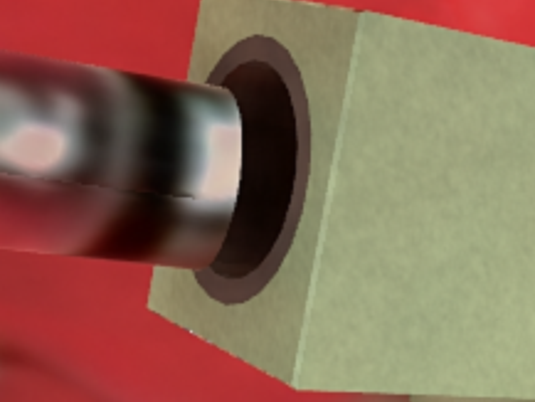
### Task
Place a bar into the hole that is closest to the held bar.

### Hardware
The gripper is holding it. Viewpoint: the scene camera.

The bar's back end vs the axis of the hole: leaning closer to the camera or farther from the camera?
farther

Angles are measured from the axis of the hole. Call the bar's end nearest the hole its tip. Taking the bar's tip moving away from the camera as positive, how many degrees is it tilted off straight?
-9°

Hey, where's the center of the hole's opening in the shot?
(241, 169)

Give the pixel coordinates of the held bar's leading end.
(209, 178)

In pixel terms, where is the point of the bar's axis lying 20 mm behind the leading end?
(44, 155)

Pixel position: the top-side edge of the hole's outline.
(255, 59)

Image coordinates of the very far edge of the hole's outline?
(192, 163)

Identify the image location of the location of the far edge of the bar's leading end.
(183, 174)

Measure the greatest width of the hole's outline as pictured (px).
222 px

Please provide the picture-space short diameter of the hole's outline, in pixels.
104 px

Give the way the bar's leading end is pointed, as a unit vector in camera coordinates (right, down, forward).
[0.84, 0.12, 0.53]

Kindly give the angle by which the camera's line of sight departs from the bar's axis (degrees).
73 deg

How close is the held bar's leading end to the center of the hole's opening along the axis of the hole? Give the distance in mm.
4.2 mm

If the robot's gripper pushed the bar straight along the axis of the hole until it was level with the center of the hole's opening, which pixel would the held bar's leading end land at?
(240, 182)
